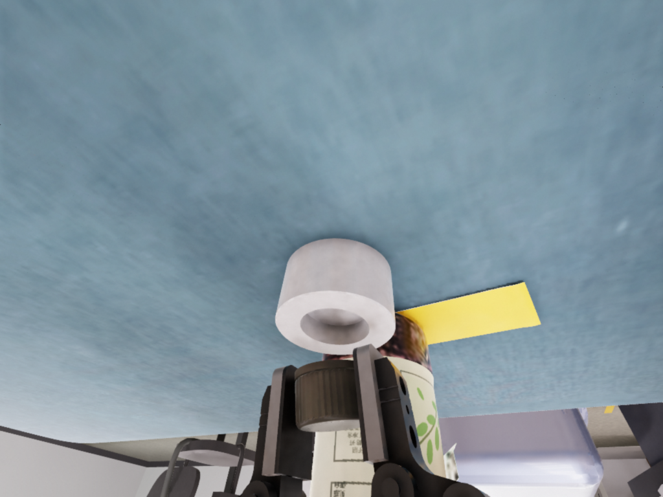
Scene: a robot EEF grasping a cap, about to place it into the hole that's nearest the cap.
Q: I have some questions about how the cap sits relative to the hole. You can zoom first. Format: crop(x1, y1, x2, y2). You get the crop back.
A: crop(240, 280, 410, 450)
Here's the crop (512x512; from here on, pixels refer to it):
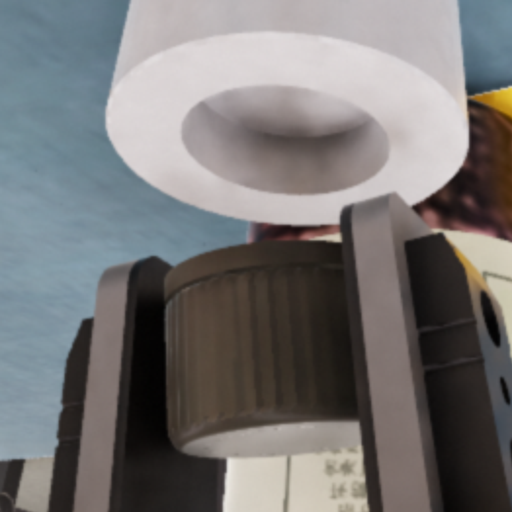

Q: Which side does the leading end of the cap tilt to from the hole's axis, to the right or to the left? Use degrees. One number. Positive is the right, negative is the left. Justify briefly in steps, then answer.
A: Leading end at (275, 275)
10 mm back along its center line: (281, 355)
If it were straight, that would be at (270, 352)
The difference has a component of 11.8 px to the right
At about 7.71 px/mm, that's 11.8 / 7.71 = 1.5 mm
Its back end leans asin(1.5 / 10) = 9° that way, so its leading end points to the left
Answer: -9

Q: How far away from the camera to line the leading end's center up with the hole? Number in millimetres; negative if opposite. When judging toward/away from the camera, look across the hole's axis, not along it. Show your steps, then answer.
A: Leading end at (275, 275), hole at (285, 144)
Gap along the axis ≈ 20.4 mm
Pushed straight in, it lands at (284, 143)
Its miss has a component of 1.2 px nearer to the camera
Scale that way ≈ 3.37 px/mm
Offset = 1.2 / 3.37 = 0.4 mm
Answer: 0.4

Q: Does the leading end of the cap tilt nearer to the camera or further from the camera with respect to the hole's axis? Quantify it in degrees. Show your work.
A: Leading end at (275, 275)
10 mm back along its center line: (281, 355)
If it were straight, that would be at (270, 352)
The difference has a component of 3.1 px further from the camera
At about 2.71 px/mm, that's 3.1 / 2.71 = 1.1 mm
Its back end leans asin(1.1 / 10) = 6° that way, so its leading end points nearer to the camera
Answer: Nearer, 6 degrees

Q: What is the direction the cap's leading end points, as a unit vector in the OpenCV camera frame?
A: [-0.08, -0.79, 0.61]

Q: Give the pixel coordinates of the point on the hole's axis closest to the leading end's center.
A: (276, 277)

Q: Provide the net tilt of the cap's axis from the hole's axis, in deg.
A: 11 degrees
